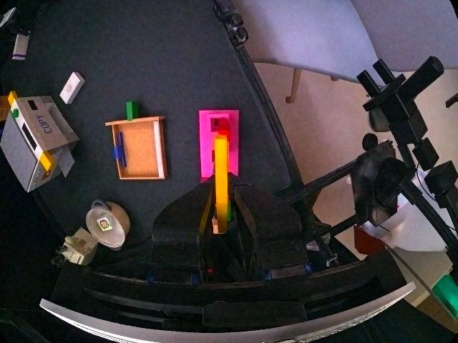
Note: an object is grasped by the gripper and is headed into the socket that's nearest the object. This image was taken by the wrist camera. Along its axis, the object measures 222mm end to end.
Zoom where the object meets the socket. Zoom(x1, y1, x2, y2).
zoom(180, 70, 280, 170)
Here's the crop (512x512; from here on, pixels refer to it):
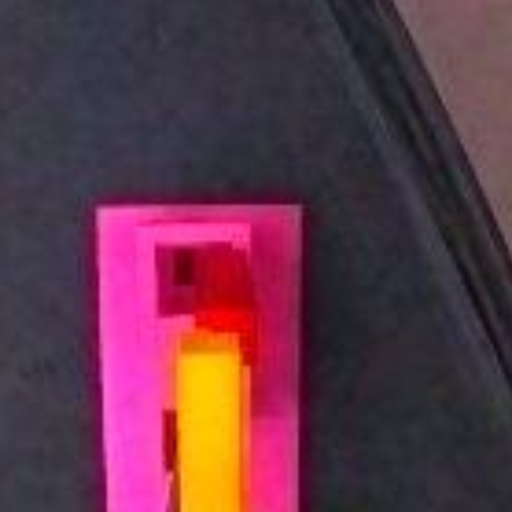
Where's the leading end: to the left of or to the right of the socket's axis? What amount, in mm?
8.1 mm right
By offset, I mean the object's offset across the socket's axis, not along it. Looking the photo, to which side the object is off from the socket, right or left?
Right
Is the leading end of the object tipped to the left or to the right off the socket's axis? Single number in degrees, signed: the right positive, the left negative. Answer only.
-1
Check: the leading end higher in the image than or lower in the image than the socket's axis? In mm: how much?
2.1 mm higher
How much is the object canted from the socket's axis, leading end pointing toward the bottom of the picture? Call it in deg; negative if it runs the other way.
-11
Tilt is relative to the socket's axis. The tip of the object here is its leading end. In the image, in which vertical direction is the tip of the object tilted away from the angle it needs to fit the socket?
Up
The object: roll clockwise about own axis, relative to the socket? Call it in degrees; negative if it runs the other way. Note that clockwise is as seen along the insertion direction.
0
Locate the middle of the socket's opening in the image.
(193, 280)
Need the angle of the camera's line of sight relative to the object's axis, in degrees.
15
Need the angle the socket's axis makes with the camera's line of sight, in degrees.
5
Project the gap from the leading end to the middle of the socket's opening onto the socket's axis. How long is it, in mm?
Can't tell exactly from nearly end-on: probably 0 to 11 mm. A side view would settle it.
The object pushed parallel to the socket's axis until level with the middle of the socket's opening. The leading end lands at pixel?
(220, 272)
